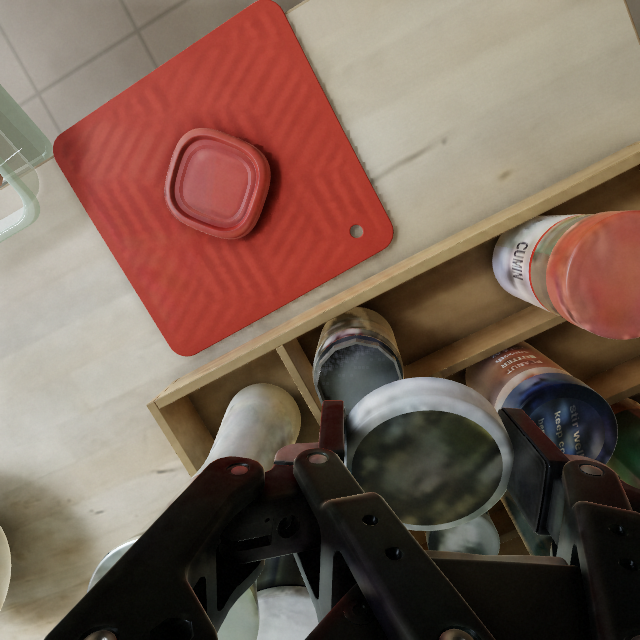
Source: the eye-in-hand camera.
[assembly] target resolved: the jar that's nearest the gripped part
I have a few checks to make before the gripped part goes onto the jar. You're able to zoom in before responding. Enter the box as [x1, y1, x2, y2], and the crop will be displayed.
[210, 180, 570, 540]
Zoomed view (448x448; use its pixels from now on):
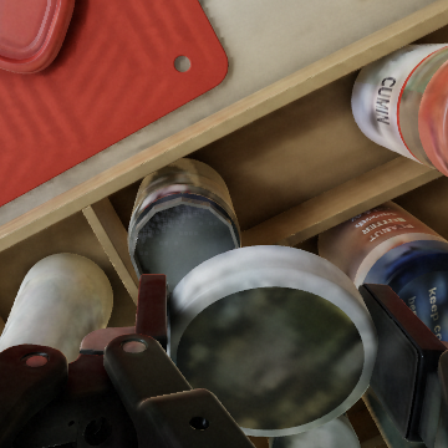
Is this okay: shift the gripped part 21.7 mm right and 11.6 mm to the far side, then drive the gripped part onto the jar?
Not yet. That move goes the wrong way. Tilt the gripped part's tail end 2° right and 14° to the near side, pivoting on its leading end. Shift the gripped part 21.7 mm left and 11.6 mm to the far side. Then slide it straight on.
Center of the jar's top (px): (184,254)
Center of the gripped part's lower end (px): (262,330)
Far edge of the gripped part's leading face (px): (271,405)
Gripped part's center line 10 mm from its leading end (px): (267,357)
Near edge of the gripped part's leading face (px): (251,244)
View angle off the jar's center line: 19°
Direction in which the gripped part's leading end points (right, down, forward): [0.07, -0.43, 0.90]
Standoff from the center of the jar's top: 102.8 mm
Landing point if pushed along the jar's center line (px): (229,222)
